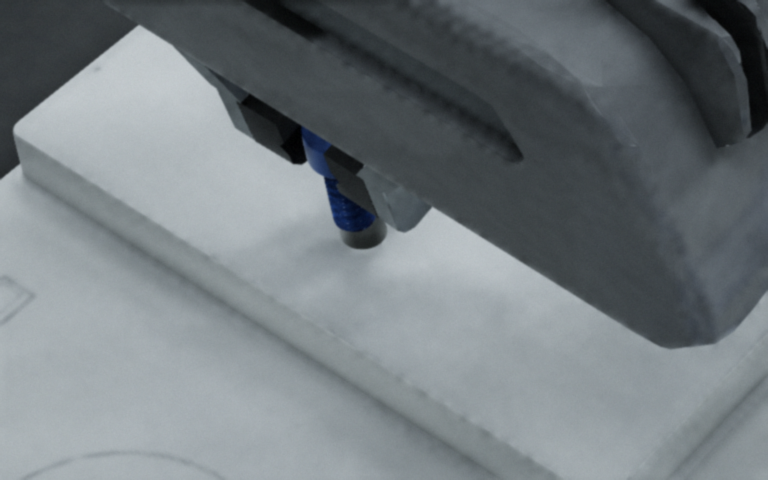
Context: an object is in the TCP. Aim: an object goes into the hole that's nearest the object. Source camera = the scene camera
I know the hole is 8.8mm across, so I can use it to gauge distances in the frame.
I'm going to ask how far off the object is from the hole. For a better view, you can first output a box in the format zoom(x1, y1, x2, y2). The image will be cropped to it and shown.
zoom(290, 180, 390, 280)
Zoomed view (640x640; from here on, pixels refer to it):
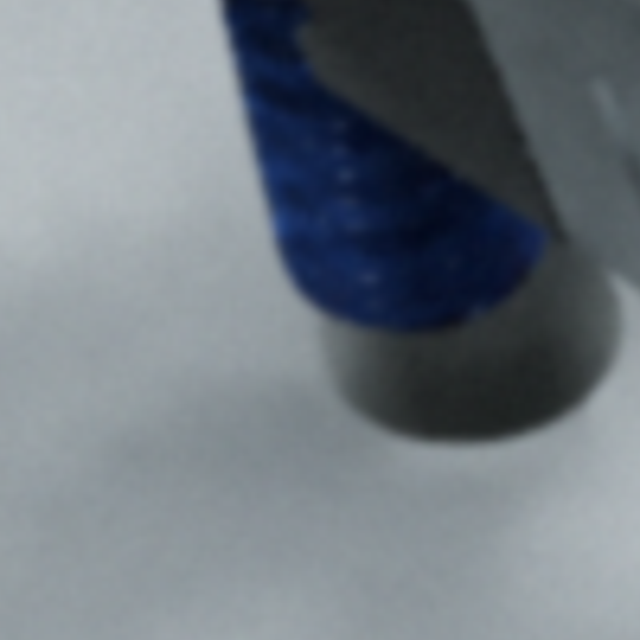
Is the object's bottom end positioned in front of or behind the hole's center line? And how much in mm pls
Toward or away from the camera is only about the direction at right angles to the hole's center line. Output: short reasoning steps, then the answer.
Bottom at (415, 231), hole at (470, 328)
Gap along the axis ≈ 6.4 mm
Pushed straight in, it lands at (432, 376)
Its miss has a component of 43.5 px toward the viewer
Scale that way ≈ 24.84 px/mm
Offset = 43.5 / 24.84 = 1.8 mm
So: In front, 1.8 mm
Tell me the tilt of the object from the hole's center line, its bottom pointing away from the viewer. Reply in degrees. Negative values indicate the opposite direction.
+7
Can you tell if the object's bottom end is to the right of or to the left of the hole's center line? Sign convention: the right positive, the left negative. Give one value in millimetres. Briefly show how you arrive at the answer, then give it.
Bottom at (415, 231), hole at (470, 328)
Gap along the axis ≈ 6.4 mm
Pushed straight in, it lands at (432, 376)
Its miss has a component of 43.5 px to the left
Scale that way ≈ 33.58 px/mm
Offset = 43.5 / 33.58 = 1.3 mm
So: -1.3
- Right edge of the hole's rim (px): (619, 310)
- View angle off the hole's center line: 42 deg
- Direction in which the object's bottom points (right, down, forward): [0.11, 0.56, 0.82]
